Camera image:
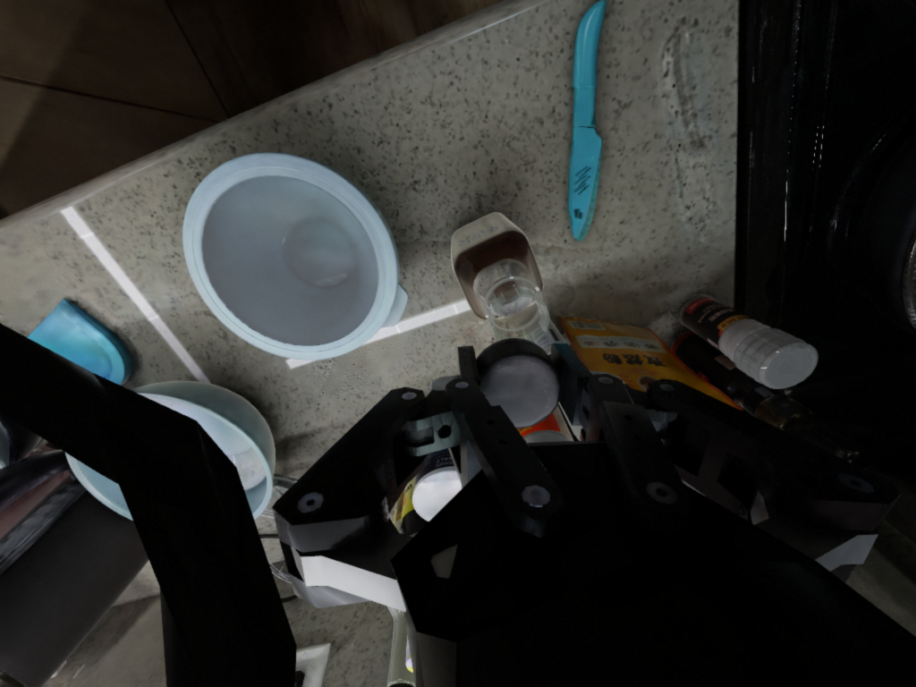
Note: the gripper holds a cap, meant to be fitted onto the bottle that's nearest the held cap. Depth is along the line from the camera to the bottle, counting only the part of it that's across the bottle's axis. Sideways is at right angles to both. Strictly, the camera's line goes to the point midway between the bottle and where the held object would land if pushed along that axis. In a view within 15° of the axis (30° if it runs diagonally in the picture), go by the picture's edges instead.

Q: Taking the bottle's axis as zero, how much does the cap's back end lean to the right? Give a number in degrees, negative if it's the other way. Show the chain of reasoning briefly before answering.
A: Leading end at (511, 375)
10 mm back along its center line: (515, 385)
If it were straight, that would be at (515, 387)
The difference has a component of 0.8 px to the right
At about 2.19 px/mm, that's 0.8 / 2.19 = 0.4 mm
Its back end leans asin(0.4 / 10) = 2° that way, so its leading end points to the left
So: +2

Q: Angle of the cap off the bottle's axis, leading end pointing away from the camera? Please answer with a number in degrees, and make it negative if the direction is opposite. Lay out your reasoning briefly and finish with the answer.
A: If it were straight, the cap would be seen about 33° from end-on
It's seen about 28° from end-on
Its back end leans 33 - 28 = 5° nearer to the camera, so its leading end points further from the camera
So: +5

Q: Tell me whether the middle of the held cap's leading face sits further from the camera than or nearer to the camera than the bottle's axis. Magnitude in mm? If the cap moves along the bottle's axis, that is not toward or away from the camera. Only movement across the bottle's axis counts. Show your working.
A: Leading end at (511, 375), bottle at (520, 322)
Gap along the axis ≈ 43.0 mm
Pushed straight on, it lands at (499, 337)
Its miss has a component of 6.7 px further from the camera
Scale that way ≈ 1.53 px/mm
Offset = 6.7 / 1.53 = 4.4 mm
So: further, 4.4 mm

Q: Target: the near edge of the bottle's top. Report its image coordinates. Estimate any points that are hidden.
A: (510, 296)

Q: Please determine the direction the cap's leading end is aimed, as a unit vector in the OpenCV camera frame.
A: [-0.03, -0.35, 0.94]

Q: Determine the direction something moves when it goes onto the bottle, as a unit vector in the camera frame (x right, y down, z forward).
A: [-0.03, -0.45, 0.89]

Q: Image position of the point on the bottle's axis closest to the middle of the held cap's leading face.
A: (537, 357)
